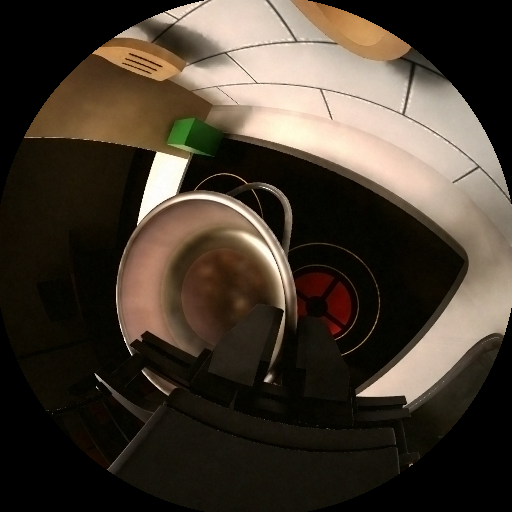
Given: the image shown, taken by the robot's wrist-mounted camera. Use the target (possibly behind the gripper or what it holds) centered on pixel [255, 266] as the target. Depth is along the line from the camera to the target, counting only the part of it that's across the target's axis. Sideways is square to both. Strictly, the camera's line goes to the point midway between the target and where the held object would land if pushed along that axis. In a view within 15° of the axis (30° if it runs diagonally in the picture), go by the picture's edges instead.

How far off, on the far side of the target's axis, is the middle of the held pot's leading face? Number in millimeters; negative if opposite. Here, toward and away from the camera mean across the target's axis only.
+22.6
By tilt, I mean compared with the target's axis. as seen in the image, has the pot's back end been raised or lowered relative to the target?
it's been raised.
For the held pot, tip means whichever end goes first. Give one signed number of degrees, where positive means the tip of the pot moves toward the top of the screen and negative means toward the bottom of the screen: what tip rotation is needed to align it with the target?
8
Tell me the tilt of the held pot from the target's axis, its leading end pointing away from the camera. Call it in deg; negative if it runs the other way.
+19
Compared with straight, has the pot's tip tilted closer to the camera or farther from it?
Farther from the camera.
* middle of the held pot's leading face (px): (220, 298)
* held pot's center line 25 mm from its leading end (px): (201, 301)
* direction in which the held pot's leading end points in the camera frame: [0.30, 0.15, 0.94]
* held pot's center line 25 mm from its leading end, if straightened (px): (195, 308)
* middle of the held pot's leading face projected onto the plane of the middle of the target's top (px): (241, 290)
